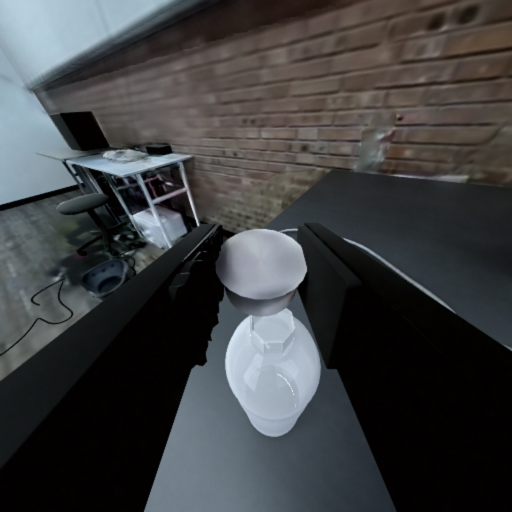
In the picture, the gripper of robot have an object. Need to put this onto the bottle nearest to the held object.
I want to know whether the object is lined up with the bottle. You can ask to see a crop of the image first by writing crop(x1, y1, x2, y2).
crop(190, 190, 360, 360)
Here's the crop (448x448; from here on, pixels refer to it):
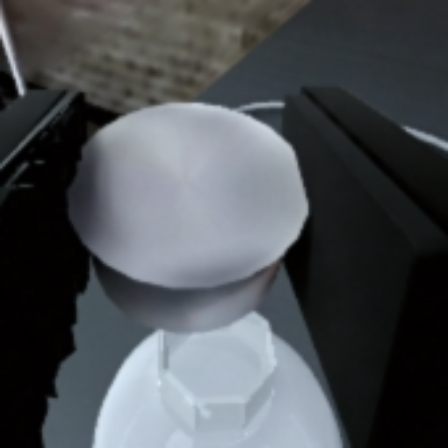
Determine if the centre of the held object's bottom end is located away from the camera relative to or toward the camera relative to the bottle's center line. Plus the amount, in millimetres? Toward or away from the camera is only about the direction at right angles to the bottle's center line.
Away, 0.4 mm
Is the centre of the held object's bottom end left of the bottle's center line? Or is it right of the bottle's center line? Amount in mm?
Left, 4.8 mm
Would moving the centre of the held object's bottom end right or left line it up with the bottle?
Right
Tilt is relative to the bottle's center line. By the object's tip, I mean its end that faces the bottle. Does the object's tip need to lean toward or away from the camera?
It needs to lean toward the camera.
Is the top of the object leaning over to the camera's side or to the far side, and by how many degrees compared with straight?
To the camera's side, 7.0 degrees.
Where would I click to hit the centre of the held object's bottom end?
(185, 244)
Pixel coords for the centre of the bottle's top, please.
(215, 344)
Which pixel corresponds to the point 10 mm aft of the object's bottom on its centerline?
(186, 207)
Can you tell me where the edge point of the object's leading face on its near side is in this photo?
(186, 334)
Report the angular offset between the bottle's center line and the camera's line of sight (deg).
28.9°
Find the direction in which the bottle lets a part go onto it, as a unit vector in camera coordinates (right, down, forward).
[0.06, 0.76, 0.65]
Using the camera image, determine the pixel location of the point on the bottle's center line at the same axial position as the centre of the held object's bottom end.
(214, 245)
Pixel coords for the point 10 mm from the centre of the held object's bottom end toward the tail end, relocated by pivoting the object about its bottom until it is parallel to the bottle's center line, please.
(183, 201)
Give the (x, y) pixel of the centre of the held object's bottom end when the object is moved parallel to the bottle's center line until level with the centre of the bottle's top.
(192, 343)
